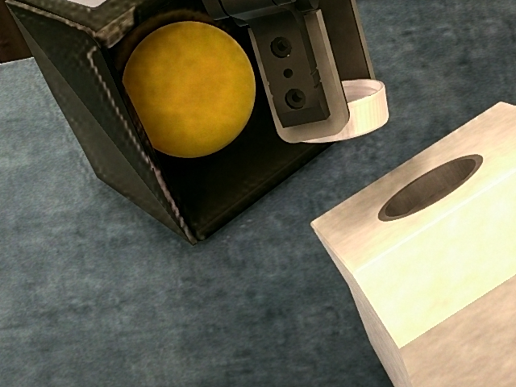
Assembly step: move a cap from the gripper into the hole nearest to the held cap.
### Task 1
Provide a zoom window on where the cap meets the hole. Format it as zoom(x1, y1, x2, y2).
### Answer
zoom(216, 30, 516, 330)
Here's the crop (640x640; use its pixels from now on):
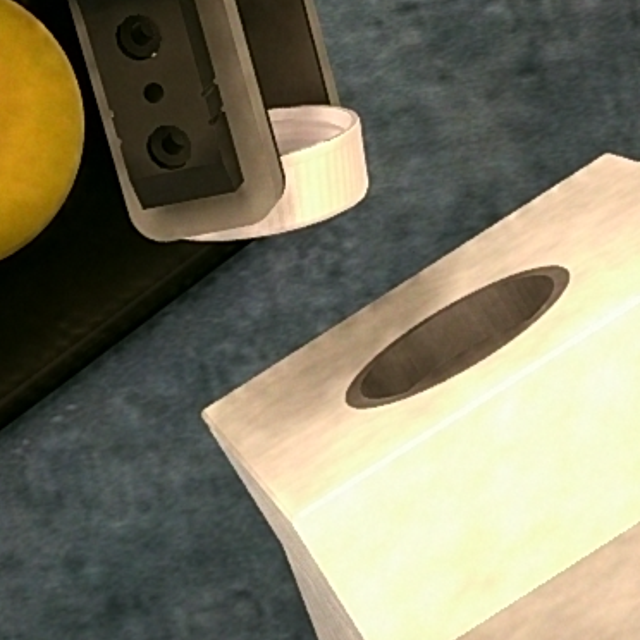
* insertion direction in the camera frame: [0.53, 0.83, 0.19]
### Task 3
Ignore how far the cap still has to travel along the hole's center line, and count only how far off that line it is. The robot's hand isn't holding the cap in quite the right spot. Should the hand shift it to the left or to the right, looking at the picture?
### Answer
It should shift it to the right.
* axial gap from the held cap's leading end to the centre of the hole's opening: 30 mm
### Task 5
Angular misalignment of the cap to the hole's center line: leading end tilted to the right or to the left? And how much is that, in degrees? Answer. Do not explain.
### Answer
20° left
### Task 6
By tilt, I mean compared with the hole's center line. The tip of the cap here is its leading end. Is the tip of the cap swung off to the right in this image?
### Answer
No.
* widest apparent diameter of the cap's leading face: 213 px
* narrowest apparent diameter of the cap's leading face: 54 px
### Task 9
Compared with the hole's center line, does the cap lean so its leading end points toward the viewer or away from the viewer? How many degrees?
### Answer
5° away
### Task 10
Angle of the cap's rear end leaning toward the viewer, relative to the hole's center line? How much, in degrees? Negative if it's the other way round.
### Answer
5
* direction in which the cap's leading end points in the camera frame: [0.19, 0.94, 0.29]
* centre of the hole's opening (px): (456, 336)
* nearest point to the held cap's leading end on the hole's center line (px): (353, 165)
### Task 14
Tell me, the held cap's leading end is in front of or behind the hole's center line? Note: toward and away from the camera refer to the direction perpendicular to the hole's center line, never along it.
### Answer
behind
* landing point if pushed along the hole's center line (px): (366, 376)
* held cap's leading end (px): (263, 209)
